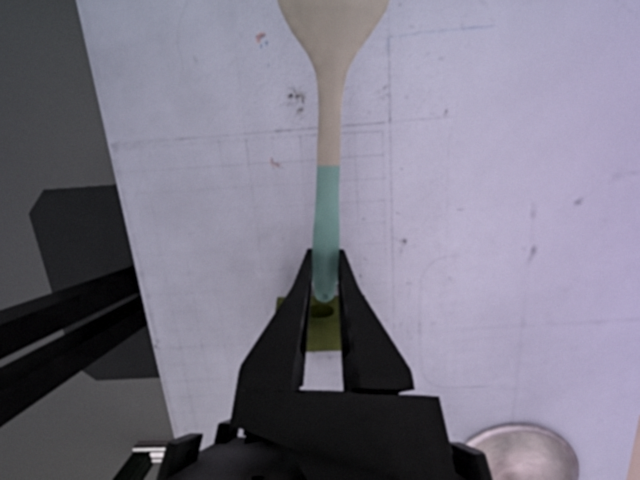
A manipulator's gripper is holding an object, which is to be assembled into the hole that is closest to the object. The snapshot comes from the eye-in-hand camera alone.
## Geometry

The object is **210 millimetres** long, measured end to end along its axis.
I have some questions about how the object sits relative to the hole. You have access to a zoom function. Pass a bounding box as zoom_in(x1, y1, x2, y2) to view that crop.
zoom_in(280, 230, 390, 340)
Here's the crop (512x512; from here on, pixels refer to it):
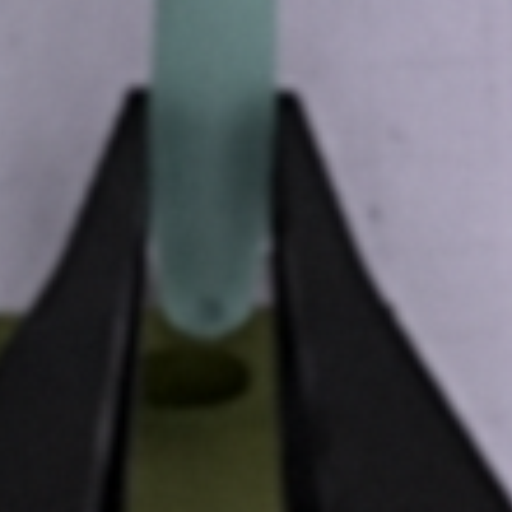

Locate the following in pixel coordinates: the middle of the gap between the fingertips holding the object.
[212, 109]

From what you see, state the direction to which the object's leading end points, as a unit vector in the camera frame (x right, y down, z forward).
[-0.01, 0.79, 0.61]

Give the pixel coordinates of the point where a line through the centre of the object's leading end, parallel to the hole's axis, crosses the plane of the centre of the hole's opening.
[205, 355]

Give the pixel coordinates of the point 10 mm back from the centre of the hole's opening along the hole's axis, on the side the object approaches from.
[185, 339]

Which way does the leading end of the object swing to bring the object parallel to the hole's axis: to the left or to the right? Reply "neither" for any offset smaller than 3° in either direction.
neither

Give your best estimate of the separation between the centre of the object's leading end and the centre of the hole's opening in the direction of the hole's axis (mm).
6.8 mm

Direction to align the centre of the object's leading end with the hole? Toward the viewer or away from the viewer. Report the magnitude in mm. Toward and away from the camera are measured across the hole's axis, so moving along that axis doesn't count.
toward, 4.5 mm

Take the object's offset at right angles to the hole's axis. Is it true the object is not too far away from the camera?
No

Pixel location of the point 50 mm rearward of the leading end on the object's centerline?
[213, 105]

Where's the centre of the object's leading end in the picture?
[206, 330]

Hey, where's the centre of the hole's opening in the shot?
[185, 377]
